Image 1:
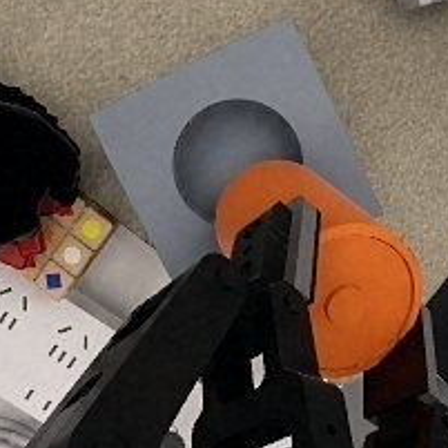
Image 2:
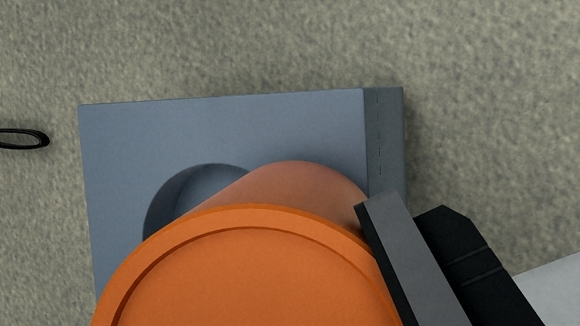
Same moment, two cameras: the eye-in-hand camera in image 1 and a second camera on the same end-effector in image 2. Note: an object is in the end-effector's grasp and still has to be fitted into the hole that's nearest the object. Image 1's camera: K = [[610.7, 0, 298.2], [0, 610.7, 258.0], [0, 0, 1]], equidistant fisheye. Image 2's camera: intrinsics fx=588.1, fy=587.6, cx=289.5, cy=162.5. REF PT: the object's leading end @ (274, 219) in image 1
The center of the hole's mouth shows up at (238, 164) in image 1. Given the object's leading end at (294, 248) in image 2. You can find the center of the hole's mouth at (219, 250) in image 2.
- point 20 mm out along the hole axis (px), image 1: (240, 165)
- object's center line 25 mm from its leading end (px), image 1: (292, 240)
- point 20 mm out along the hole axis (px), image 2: (187, 270)
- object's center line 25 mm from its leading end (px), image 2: (287, 272)
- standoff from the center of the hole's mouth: 6.1 mm
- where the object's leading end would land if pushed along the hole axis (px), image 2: (301, 242)
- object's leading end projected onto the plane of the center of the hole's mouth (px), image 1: (273, 217)
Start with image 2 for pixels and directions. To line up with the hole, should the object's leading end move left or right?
left
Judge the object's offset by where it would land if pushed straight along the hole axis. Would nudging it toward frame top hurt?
Yes
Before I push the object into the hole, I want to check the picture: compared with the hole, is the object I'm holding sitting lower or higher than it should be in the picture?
higher
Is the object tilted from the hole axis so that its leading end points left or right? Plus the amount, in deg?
14 degrees left
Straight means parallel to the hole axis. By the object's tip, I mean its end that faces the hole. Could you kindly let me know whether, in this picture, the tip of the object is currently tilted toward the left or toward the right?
The tip is tilted toward the left.
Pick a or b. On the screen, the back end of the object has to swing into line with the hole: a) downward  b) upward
a
